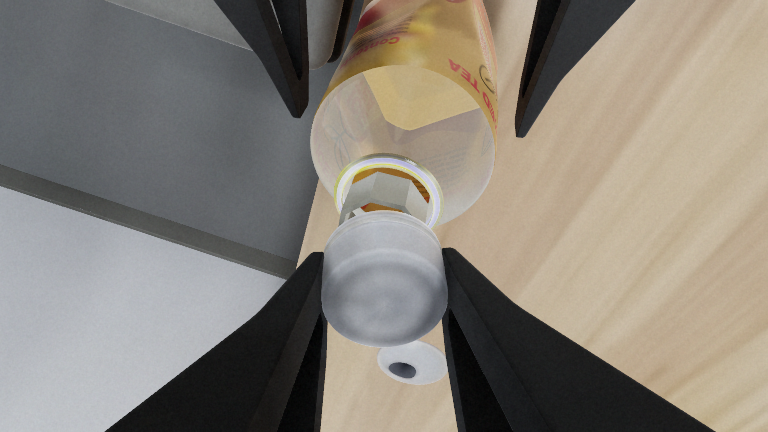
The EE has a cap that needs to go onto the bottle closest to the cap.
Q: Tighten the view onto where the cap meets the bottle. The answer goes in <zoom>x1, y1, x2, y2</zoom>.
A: <zoom>290, 170, 480, 360</zoom>
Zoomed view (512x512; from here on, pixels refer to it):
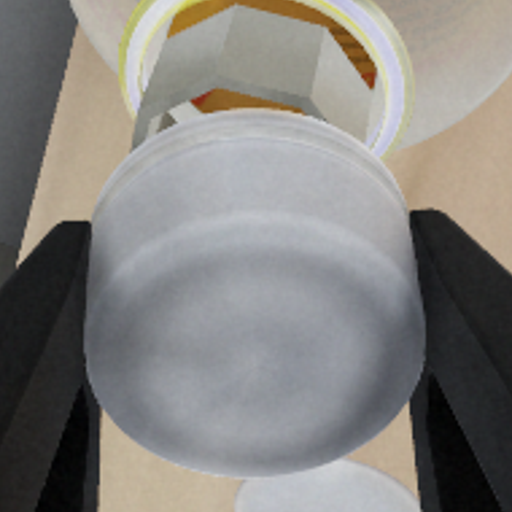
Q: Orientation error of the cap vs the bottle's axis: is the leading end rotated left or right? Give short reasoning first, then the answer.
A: Leading end at (250, 246)
10 mm back along its center line: (253, 316)
If it were straight, that would be at (231, 323)
The difference has a component of 19.4 px right
At about 11.59 px/mm, that's 19.4 / 11.59 = 1.7 mm
Its rear end leans asin(1.7 / 10) = 10° that way, so its leading end points left
So: Left
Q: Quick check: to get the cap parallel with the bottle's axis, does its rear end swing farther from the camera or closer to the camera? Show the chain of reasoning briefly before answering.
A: Leading end at (250, 246)
10 mm back along its center line: (253, 316)
If it were straight, that would be at (231, 323)
The difference has a component of 10.6 px closer to the camera
At about 8.02 px/mm, that's 10.6 / 8.02 = 1.3 mm
Its rear end leans asin(1.3 / 10) = 7° that way, so its leading end points farther from the camera
So: Farther
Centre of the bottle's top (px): (240, 174)
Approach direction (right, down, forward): [0.16, -0.60, 0.79]
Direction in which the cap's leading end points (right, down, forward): [-0.03, -0.53, 0.85]
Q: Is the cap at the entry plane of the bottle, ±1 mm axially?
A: No
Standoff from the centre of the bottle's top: 9.5 mm
